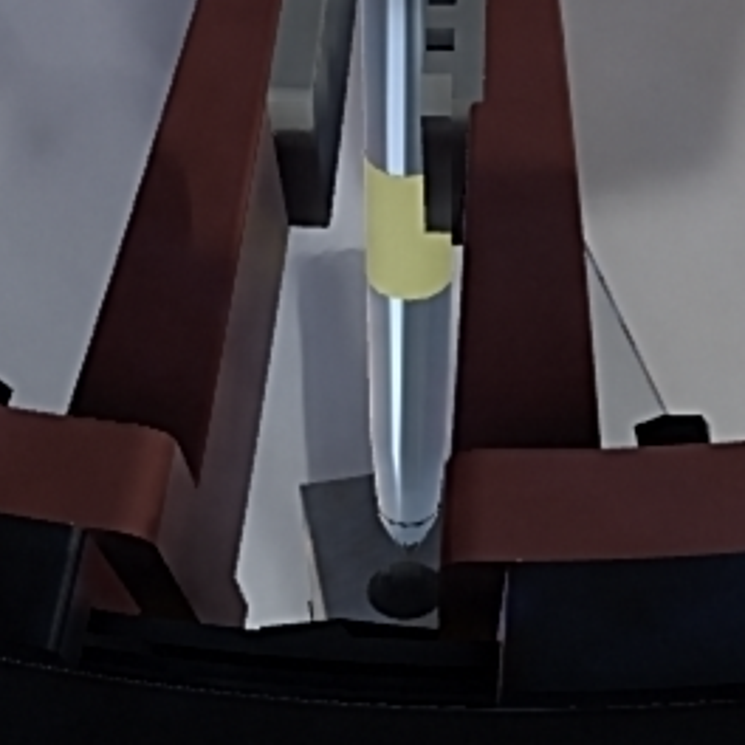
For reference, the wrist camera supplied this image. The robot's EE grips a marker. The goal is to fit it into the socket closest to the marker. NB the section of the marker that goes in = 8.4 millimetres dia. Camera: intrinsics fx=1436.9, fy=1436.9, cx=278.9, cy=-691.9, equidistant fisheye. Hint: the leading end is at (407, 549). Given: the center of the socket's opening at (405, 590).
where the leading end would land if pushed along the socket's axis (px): (408, 590)

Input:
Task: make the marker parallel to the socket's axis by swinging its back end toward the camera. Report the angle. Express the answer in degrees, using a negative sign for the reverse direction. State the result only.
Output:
3

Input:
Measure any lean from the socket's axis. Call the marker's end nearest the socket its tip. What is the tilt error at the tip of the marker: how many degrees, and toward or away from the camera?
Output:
3° toward the camera
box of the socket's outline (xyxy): [366, 561, 445, 620]
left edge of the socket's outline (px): (366, 591)
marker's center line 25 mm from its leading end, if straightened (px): (405, 438)

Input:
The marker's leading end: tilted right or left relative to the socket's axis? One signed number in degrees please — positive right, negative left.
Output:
-1

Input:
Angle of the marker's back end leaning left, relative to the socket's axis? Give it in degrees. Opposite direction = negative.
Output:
-1
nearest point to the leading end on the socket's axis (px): (404, 548)

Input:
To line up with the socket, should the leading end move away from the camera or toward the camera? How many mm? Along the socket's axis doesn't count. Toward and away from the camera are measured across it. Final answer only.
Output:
0.1 mm away
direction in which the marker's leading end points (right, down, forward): [0.04, 1.00, 0.08]
